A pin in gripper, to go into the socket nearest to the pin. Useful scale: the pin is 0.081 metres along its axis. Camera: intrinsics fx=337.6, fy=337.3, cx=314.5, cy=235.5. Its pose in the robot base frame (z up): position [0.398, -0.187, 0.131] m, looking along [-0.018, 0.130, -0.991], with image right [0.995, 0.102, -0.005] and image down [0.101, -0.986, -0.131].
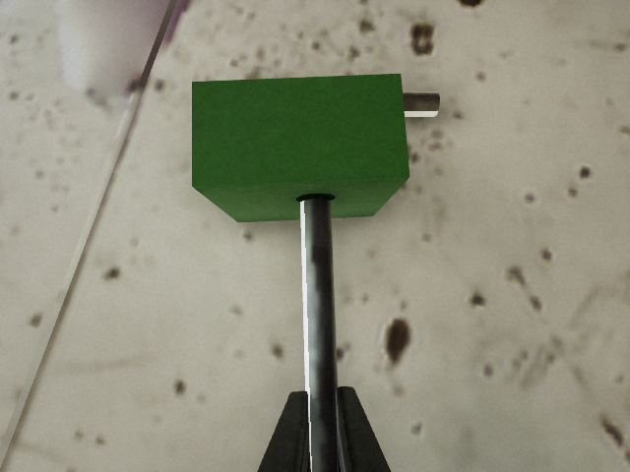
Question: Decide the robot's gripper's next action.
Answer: It's lined up and straight, so slide it straight in.

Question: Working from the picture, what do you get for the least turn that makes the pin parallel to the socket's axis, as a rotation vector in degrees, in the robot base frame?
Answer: [0, 0, 1]

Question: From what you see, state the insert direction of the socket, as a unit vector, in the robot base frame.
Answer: [-0.15, 0.99, 0.00]

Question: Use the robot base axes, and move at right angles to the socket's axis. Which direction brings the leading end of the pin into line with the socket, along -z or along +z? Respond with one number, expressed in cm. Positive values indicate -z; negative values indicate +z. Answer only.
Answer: -0.06

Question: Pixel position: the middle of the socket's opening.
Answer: [315, 198]

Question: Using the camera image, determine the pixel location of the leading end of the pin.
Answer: [315, 202]

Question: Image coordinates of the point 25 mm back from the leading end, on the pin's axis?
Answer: [318, 287]

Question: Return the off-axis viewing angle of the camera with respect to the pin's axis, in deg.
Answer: 77

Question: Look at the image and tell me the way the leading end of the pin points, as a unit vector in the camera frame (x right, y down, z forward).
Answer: [-0.03, -0.99, 0.13]

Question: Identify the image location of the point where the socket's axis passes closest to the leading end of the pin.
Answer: [315, 202]

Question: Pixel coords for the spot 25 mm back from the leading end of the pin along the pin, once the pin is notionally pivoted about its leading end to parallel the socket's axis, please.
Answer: [319, 287]

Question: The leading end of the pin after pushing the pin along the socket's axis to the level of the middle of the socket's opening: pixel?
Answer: [315, 198]
